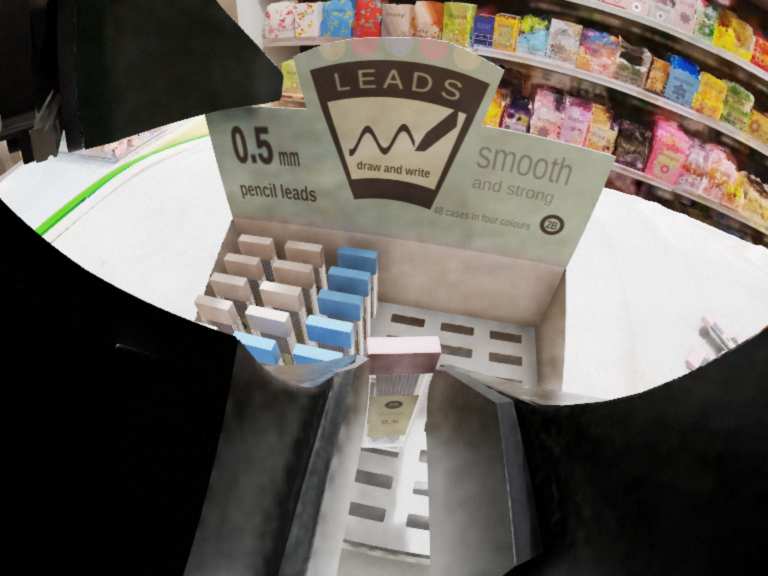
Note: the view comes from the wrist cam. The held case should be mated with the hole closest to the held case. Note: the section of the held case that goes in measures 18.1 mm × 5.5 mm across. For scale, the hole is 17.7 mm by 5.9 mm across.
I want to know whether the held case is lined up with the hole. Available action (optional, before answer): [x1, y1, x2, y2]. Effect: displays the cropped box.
[310, 350, 450, 490]
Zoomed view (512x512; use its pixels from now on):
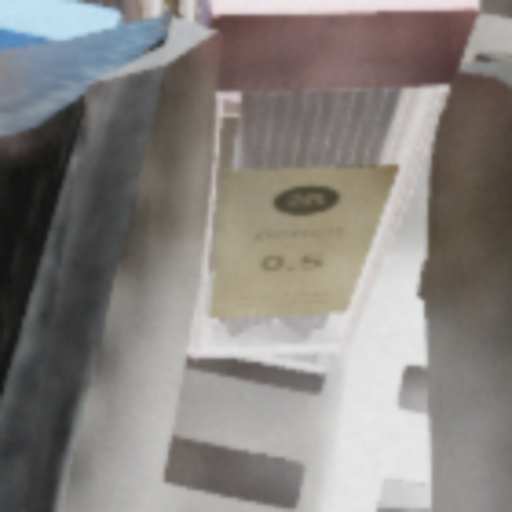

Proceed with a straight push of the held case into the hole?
Not yet. Swing the held case's rear end 3 deg left, pivoting on its bottom. Roll it 16 deg clockwise, as seen from its rear end. Move the held case 1.8 mm left and 1.5 mm to the near side. Then slide it straight in.

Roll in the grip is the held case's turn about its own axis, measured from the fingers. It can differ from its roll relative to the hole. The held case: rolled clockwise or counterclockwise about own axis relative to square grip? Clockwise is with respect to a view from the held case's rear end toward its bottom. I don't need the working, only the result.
counterclockwise
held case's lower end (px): (267, 335)
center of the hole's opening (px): (250, 357)
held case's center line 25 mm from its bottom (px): (285, 254)
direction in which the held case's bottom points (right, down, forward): [-0.07, 0.67, 0.74]
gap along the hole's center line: 3.6 mm
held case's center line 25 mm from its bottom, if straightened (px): (271, 248)
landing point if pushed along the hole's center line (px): (266, 345)
